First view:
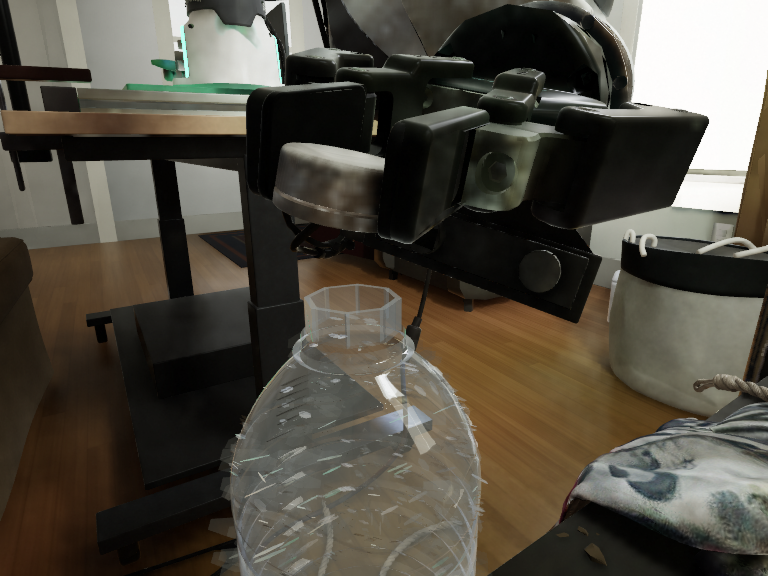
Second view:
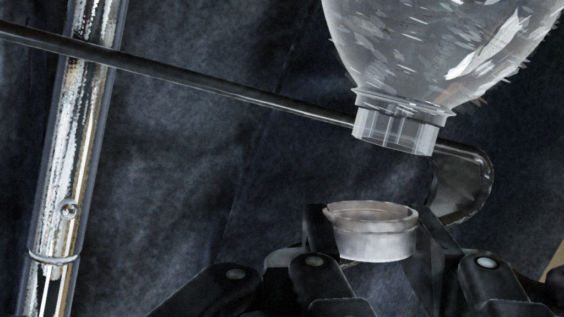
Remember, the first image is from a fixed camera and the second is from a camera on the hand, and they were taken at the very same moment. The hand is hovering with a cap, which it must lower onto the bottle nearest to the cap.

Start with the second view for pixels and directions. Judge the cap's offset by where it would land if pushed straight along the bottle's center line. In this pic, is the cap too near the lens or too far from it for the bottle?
Too far
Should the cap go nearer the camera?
Yes
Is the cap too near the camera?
No
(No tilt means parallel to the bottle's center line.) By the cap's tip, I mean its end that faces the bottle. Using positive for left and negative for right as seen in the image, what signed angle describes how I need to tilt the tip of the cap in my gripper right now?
-12.9°
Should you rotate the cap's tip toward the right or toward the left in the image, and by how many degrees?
Toward the right, 12.9°
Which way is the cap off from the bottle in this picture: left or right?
left
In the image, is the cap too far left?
Yes
